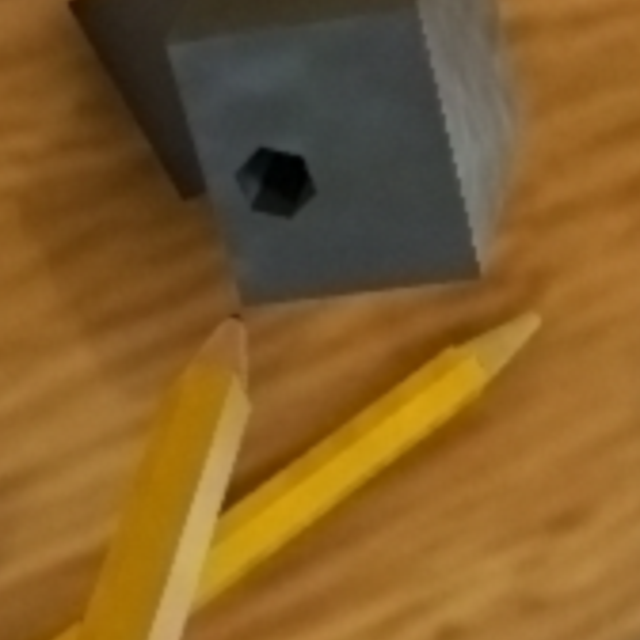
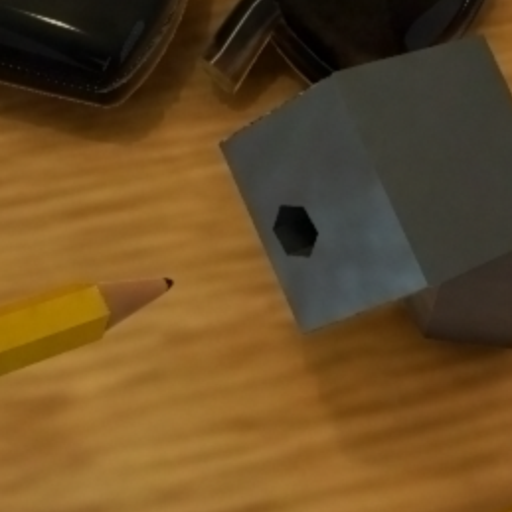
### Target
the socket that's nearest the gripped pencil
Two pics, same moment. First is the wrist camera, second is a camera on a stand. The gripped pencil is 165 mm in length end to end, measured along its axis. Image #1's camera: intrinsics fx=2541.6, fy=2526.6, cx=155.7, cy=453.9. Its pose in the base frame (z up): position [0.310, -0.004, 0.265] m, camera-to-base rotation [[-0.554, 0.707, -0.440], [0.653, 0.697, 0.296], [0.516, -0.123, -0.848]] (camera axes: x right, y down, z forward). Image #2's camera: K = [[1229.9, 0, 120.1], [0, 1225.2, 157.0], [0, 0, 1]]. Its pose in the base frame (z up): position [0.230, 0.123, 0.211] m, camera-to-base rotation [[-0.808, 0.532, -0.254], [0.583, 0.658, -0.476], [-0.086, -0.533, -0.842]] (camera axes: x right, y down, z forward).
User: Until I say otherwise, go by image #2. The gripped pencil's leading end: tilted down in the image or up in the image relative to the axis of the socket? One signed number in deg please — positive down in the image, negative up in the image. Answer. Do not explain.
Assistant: 1
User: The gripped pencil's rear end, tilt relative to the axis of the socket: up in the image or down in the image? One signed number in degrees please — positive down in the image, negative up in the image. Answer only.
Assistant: -1
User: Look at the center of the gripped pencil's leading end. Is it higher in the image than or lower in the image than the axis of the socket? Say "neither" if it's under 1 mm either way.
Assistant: neither
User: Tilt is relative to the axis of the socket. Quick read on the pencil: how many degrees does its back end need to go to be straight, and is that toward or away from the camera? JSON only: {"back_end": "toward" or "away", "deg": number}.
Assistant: {"back_end": "away", "deg": 3}
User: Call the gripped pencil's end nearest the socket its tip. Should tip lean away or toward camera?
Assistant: toward
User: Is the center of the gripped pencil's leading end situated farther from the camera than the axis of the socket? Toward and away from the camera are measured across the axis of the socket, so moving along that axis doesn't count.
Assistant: no
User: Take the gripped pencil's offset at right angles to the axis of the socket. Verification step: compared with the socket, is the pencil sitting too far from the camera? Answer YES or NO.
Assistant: NO
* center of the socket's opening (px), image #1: (275, 183)
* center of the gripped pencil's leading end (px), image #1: (236, 318)
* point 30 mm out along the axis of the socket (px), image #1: (211, 336)
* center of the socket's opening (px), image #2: (295, 231)
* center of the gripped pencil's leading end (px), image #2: (171, 282)
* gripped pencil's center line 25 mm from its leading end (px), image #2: (20, 333)
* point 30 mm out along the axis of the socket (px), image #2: (140, 288)
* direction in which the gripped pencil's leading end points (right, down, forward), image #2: [0.73, -0.17, 0.67]
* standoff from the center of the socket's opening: 25.9 mm
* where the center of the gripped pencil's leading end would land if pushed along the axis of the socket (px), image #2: (303, 232)
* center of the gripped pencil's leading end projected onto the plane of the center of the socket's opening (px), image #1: (289, 187)
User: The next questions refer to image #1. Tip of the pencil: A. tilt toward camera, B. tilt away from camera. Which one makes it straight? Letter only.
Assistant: A
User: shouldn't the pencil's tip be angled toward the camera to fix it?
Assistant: yes
